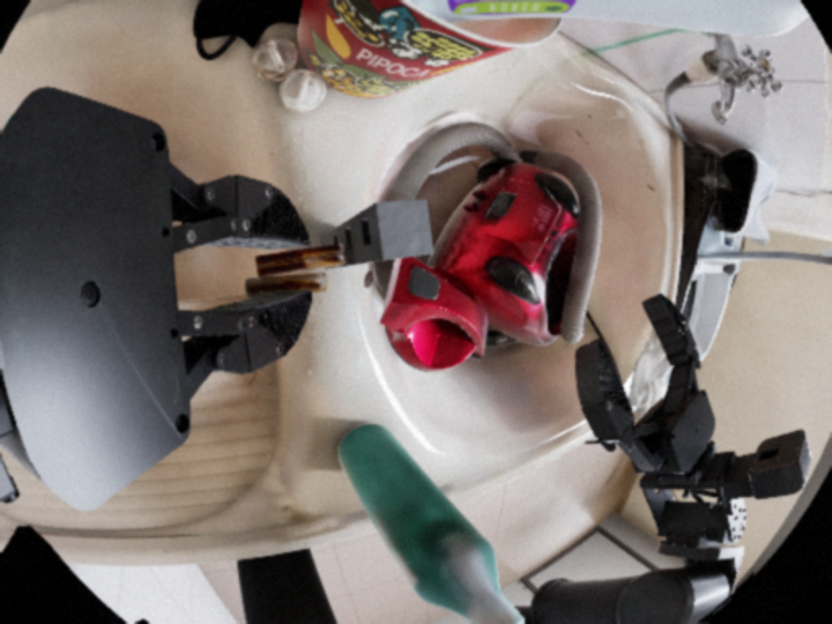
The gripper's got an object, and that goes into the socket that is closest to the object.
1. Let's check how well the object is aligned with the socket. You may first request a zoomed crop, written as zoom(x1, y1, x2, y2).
zoom(220, 160, 390, 330)
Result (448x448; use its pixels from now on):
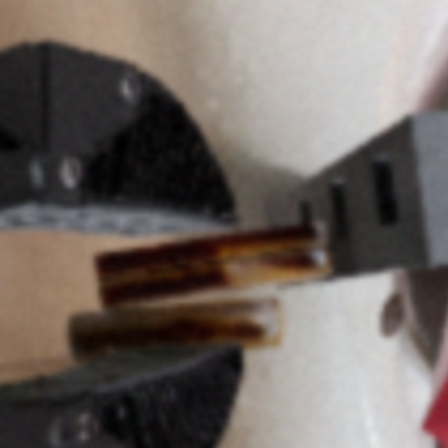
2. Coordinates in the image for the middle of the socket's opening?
(339, 210)
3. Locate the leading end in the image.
(325, 249)
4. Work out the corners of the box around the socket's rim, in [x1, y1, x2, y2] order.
[329, 177, 349, 240]
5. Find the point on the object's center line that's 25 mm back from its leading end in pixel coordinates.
(220, 263)
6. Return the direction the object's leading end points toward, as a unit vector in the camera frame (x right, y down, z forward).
[0.90, -0.17, 0.41]
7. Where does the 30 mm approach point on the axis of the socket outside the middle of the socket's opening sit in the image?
(209, 227)
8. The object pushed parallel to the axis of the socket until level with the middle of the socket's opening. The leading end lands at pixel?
(335, 248)
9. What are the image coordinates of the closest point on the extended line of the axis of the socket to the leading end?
(328, 211)
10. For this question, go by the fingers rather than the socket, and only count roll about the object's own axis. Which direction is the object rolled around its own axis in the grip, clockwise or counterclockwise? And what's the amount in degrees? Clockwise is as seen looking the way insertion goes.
Hard to tell from this view: probably between 8° clockwise and 31° counterclockwise. I'd look again from closer, or from another side.
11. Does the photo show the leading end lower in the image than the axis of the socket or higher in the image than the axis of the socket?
Lower
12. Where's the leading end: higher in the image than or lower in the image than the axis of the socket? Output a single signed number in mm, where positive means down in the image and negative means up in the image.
8.7
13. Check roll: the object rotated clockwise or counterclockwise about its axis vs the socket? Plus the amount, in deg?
Can't tell exactly from this view: somewhere between 16° clockwise and 23° counterclockwise. I'd look again from closer, or from another side.
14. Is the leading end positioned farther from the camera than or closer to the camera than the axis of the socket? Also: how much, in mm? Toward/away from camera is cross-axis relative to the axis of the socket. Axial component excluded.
Can't tell exactly from this view: somewhere between 5.0 mm closer and 11.0 mm farther. A closer look or another angle would help.
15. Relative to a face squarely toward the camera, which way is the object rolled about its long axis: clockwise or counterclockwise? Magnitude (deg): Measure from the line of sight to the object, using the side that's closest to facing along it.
Unclear from this view: somewhere between 23° clockwise and 16° counterclockwise. I'd look again from closer, or from another side.
